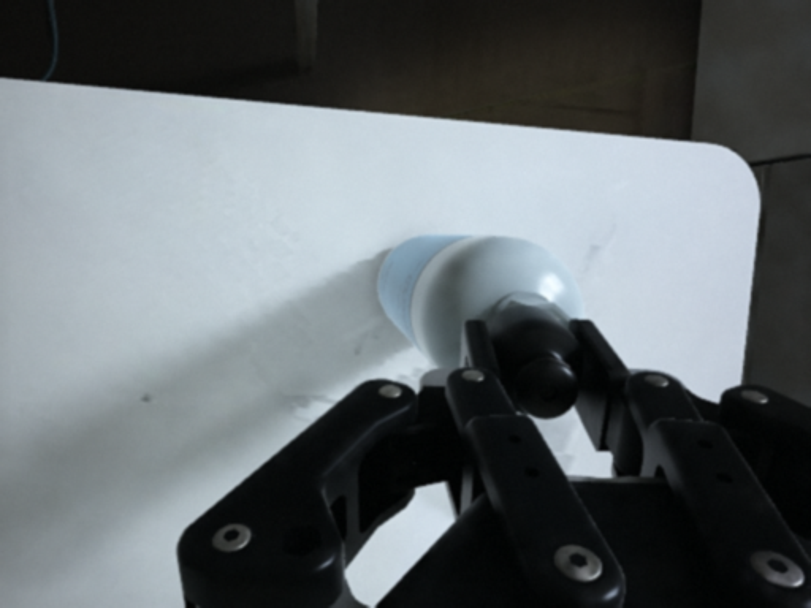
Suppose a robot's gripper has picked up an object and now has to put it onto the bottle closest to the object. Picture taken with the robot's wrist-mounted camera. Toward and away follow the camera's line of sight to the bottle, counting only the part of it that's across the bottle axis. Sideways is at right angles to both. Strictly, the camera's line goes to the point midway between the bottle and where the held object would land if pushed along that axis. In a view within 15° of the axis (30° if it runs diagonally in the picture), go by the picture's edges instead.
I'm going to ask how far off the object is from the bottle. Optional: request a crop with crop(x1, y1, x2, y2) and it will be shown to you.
crop(400, 230, 610, 440)
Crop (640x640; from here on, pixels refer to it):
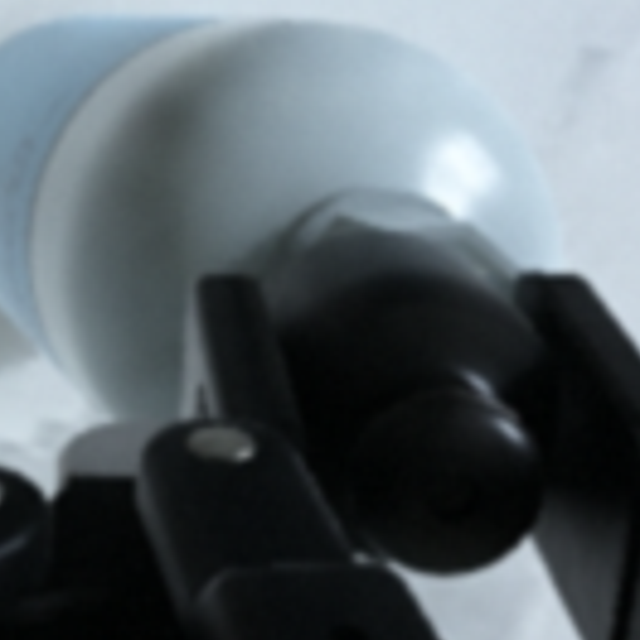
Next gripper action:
Tilt the object's tail end 10° toward the top of the picture and 6° further from the camera, pivoting on its leading end. Shift the object 6.1 mm toward the top of the picture and 7.8 mm further from the camera. Then guide it straight on.
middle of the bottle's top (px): (435, 325)
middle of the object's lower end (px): (370, 359)
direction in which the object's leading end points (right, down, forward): [0.02, -0.23, 0.97]
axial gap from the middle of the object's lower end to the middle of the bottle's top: 7.0 mm
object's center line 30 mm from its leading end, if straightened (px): (501, 429)
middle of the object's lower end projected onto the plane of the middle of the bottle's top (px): (346, 346)
